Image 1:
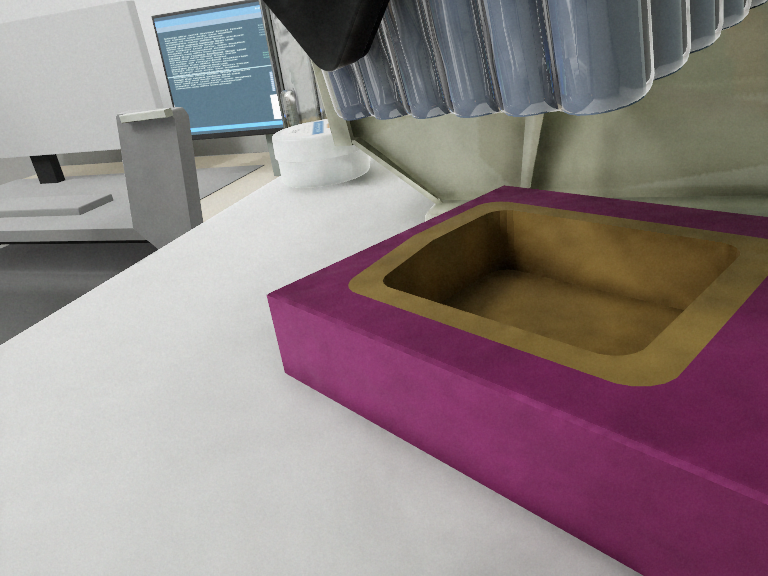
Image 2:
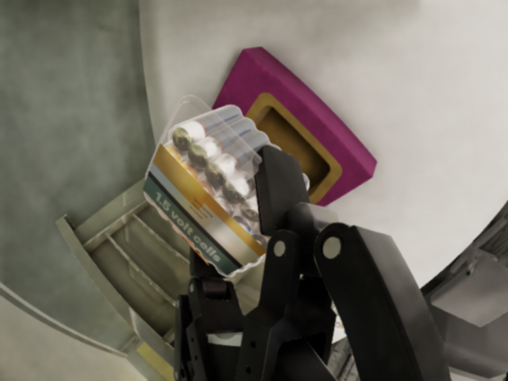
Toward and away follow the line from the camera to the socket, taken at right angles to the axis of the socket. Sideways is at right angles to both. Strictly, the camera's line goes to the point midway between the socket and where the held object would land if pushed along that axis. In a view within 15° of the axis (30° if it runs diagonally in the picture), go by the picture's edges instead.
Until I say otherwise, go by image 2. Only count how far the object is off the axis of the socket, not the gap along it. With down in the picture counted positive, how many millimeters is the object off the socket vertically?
-8.1 mm
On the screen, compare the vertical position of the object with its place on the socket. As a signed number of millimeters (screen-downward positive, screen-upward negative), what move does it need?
+8.1 mm
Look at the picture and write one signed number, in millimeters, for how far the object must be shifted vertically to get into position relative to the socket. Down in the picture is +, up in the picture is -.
+8.1 mm
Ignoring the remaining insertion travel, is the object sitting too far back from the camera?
No.
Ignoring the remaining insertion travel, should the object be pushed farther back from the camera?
Yes.
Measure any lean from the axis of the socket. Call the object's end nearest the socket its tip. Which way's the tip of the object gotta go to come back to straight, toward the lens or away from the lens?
Toward
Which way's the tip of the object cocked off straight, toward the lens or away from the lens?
Away
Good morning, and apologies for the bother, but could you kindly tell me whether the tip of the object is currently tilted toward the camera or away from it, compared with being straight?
Away
